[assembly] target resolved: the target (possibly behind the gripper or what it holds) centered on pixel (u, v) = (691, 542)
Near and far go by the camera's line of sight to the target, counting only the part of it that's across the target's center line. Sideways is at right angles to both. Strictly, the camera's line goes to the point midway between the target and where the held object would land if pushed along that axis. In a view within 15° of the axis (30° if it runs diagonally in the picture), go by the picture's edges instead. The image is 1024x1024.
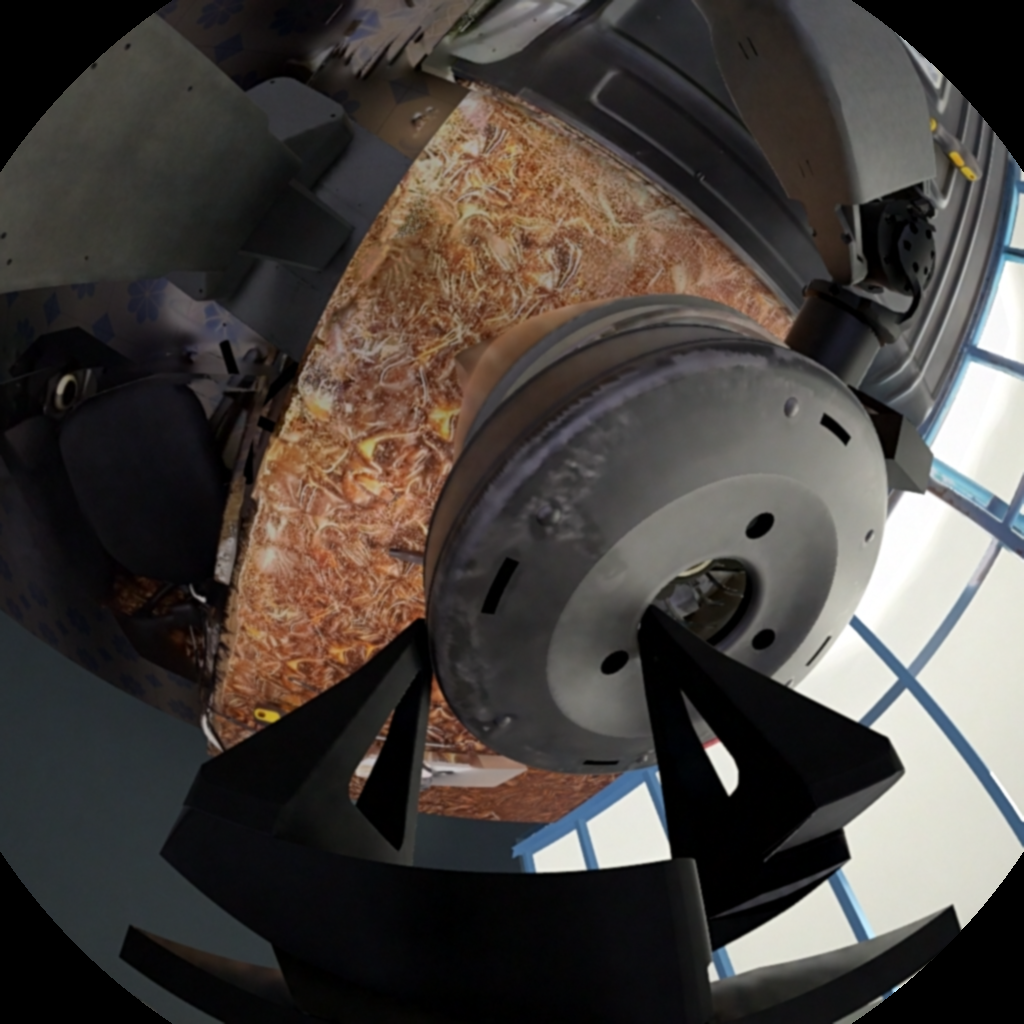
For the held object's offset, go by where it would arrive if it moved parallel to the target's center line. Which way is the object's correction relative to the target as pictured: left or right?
Right
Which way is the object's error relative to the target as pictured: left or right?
Left
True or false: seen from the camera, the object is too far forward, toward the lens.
False
